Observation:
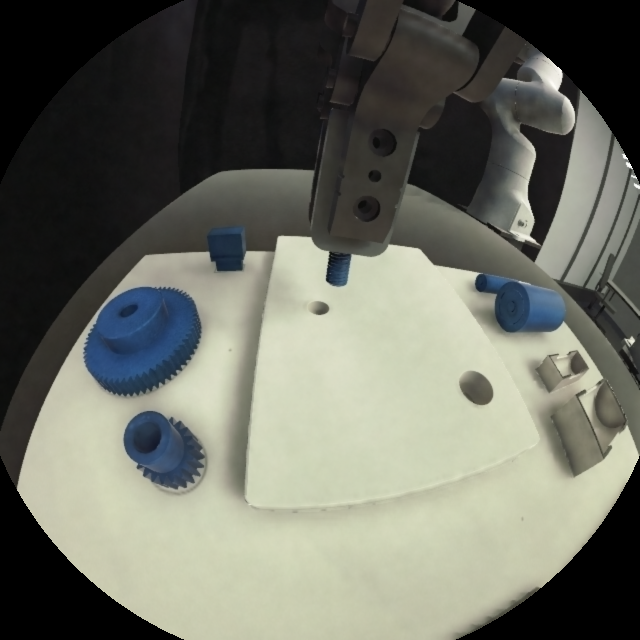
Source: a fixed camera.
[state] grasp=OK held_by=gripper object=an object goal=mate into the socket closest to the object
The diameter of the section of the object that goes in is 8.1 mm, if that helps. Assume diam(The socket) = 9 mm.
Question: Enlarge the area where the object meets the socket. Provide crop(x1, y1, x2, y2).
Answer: crop(260, 240, 390, 370)
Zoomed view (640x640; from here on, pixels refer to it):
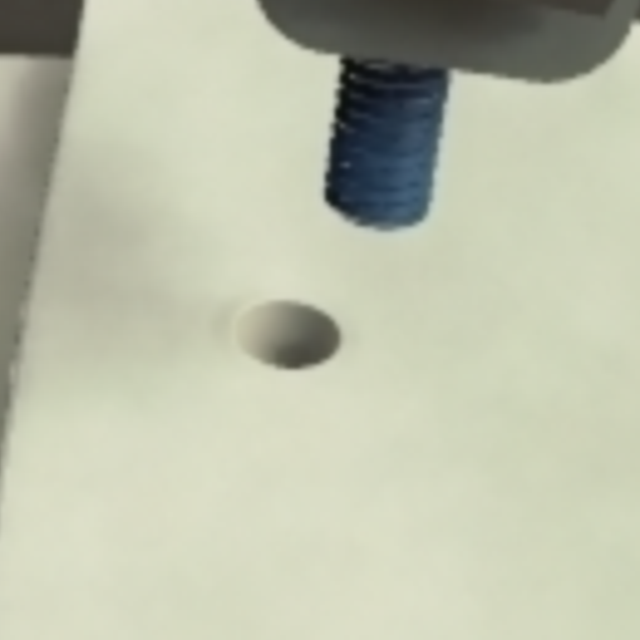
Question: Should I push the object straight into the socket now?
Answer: No. Shift the object 5.5 mm left and 5.6 mm farther from the camera. Then push it straight in.
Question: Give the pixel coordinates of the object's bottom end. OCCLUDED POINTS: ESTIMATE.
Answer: (375, 204)
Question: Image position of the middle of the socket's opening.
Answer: (286, 332)
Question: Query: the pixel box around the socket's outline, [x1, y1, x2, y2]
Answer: [234, 300, 339, 366]
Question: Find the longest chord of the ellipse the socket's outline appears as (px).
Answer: 105 px
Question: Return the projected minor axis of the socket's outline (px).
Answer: 66 px
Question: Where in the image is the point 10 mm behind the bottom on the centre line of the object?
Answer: (394, 82)
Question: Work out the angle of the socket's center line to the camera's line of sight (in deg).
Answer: 51°
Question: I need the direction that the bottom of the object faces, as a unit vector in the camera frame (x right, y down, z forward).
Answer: [-0.09, 0.75, 0.66]
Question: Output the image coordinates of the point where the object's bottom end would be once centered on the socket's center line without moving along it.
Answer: (308, 155)
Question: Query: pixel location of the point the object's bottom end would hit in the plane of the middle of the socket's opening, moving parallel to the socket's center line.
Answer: (345, 384)
